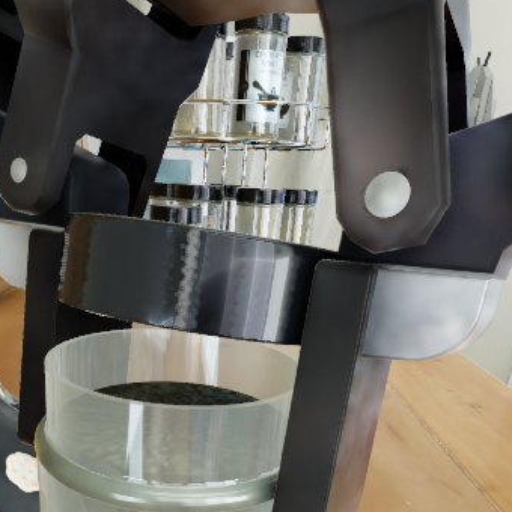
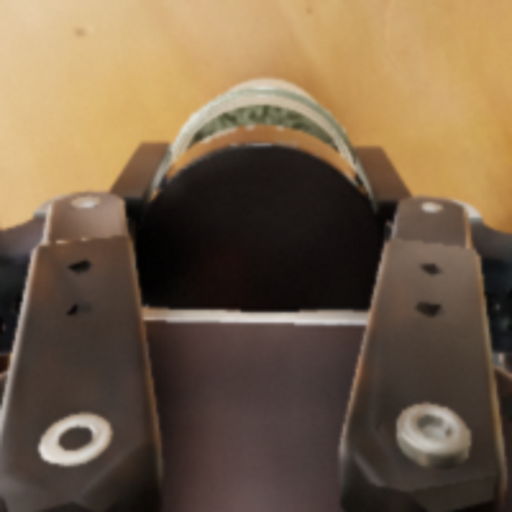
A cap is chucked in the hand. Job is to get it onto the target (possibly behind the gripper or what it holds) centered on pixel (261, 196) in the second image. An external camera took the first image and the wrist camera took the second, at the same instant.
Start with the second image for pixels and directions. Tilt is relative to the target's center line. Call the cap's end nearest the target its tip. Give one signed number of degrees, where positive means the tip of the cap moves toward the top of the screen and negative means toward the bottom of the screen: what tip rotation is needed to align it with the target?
-9
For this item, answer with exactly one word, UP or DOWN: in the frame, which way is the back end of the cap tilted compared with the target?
DOWN
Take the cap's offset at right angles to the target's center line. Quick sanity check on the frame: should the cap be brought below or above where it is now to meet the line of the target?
Above
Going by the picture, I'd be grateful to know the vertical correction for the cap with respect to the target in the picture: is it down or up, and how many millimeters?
Up, 6.3 mm
